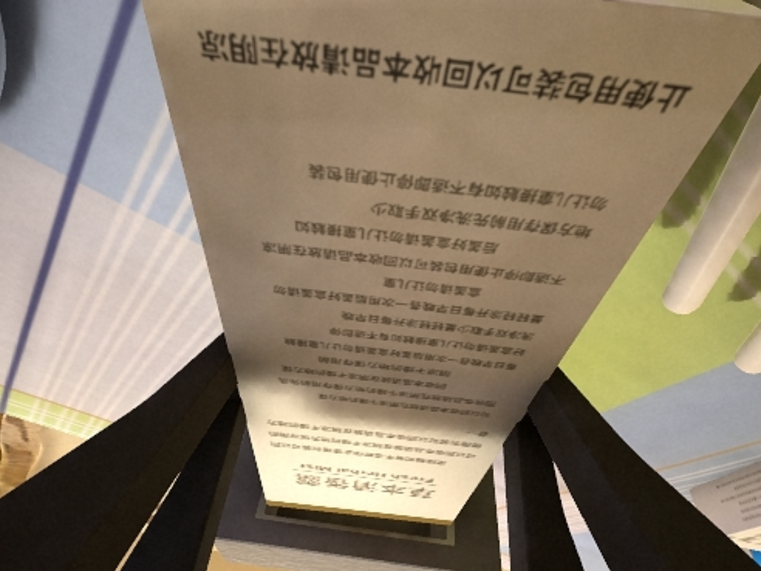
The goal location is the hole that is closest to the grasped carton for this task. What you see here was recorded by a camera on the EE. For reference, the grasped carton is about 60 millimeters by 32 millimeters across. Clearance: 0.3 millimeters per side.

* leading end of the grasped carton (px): (363,467)
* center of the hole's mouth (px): (361,477)
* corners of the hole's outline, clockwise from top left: (287,422), (445,444), (446,540), (263,514)
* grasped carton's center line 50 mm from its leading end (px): (376,389)
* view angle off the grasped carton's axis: 23°
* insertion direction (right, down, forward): [-0.08, 0.67, 0.74]
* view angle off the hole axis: 20°
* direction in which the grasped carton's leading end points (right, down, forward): [-0.08, 0.70, 0.71]
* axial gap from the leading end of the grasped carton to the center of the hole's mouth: 4.5 mm
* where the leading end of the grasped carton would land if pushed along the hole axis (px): (362,471)
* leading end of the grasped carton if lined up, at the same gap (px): (361,472)

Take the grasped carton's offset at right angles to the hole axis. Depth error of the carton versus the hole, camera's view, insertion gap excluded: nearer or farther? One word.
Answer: farther

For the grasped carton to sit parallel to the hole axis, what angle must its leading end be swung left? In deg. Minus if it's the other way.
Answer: 1

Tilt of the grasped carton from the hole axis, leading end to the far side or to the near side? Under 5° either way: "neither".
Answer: neither

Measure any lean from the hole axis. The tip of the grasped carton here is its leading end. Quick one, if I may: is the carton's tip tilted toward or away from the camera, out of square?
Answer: Toward
